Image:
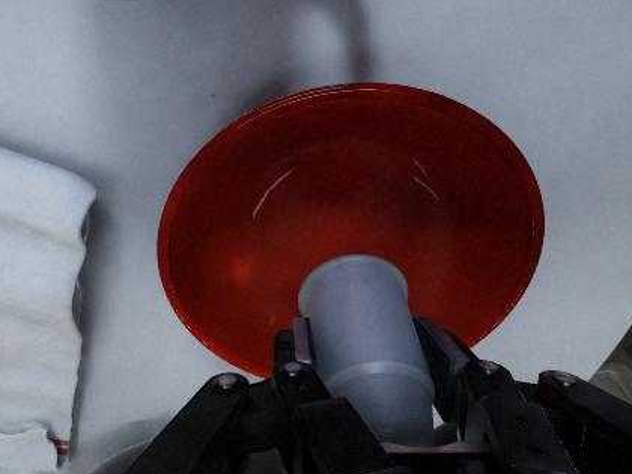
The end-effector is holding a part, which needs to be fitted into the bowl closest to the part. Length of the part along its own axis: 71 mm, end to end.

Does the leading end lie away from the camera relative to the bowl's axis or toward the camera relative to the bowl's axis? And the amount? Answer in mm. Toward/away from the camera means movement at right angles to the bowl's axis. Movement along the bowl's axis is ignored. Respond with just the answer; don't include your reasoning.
away, 6.5 mm

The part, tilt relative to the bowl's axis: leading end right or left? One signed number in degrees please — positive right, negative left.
-1

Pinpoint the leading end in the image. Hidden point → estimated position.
(352, 295)

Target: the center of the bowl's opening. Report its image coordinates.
(347, 277)

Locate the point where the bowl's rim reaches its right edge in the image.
(533, 243)

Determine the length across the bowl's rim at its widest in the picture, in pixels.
367 px

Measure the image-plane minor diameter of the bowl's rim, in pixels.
283 px

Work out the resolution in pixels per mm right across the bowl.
2.3

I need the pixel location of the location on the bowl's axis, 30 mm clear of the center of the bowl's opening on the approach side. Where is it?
(357, 330)

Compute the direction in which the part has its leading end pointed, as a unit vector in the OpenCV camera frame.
[-0.01, -0.57, 0.82]

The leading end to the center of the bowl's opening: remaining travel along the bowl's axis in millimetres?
4.5 mm

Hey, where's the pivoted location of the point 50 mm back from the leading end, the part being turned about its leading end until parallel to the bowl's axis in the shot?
(372, 398)
